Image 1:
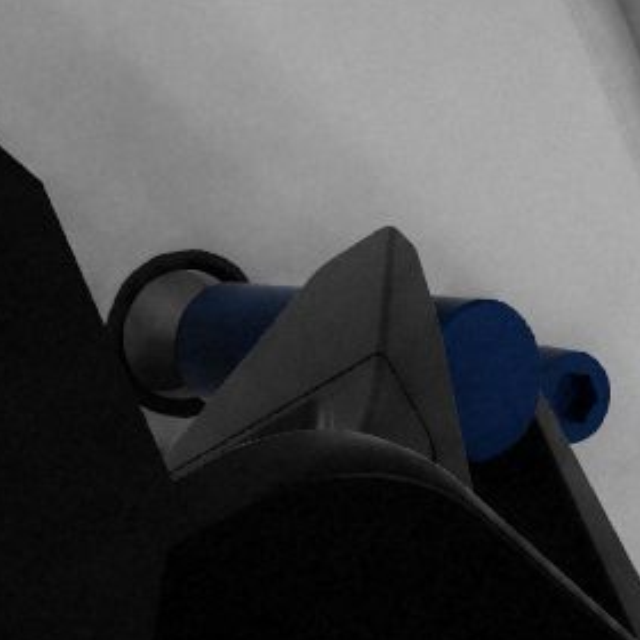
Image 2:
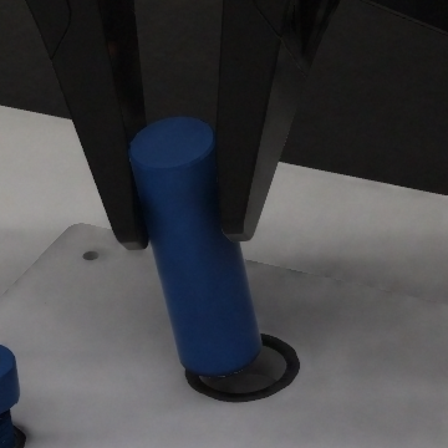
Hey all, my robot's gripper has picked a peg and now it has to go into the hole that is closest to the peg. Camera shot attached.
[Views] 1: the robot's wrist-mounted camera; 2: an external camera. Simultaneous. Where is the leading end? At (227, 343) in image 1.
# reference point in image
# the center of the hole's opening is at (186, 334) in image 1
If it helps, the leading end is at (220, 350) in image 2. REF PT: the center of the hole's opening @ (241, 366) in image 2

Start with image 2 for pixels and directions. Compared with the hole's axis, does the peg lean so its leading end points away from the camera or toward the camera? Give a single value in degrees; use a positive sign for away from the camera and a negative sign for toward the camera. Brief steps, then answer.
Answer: Leading end at (220, 350)
30 mm back along its center line: (191, 226)
If it were straight, that would be at (207, 216)
The difference has a component of 7.8 px toward the camera
At about 2.98 px/mm, that's 7.8 / 2.98 = 2.6 mm
Its back end leans asin(2.6 / 30) = 5° that way, so its leading end points away from the camera
So: +5

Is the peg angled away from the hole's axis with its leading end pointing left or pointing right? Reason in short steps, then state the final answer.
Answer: Leading end at (220, 350)
30 mm back along its center line: (191, 226)
If it were straight, that would be at (207, 216)
The difference has a component of 17.0 px left
At about 5.53 px/mm, that's 17.0 / 5.53 = 3.1 mm
Its back end leans asin(3.1 / 30) = 6° that way, so its leading end points right
So: right

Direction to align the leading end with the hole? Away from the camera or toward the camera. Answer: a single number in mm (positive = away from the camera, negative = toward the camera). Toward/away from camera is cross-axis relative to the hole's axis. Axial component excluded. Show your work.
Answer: Image 2: leading end at (220, 350), hole at (241, 366)
Image 1: leading end at (227, 343), hole at (186, 334)
Let g be the gap along the axis, d the offset away from image 2's camera, and s the offset to the right in image 2
s ≈ -3.7 mm
In image 2 it looks 3.3 mm out along the axis: 0.81 g + 0.58 d = 3.3
In image 1 it looks -0.2 mm across the axis (down is positive): 0.97 d - 0.24 s = -0.2
Solving: g = 4.9 mm, d = -1.1 mm
So: +1.1

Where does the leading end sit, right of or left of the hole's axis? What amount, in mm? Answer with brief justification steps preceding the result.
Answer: Leading end at (220, 350), hole at (241, 366)
Gap along the axis ≈ 4.9 mm
Pushed straight in, it lands at (222, 371)
Its miss has a component of 19.5 px left
Scale that way ≈ 5.31 px/mm
Offset = 19.5 / 5.31 = 3.7 mm
So: 3.7 mm left
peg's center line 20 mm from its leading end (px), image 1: (315, 356)
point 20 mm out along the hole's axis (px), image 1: (248, 351)
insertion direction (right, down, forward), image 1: [-0.48, -0.03, 0.88]
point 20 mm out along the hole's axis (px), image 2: (233, 278)
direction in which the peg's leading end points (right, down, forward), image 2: [0.21, 0.77, 0.60]
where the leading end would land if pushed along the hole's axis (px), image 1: (212, 340)

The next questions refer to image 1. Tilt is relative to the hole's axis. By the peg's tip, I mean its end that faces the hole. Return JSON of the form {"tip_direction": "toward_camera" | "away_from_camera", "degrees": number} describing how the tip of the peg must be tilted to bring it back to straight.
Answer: {"tip_direction": "away_from_camera", "degrees": 7}
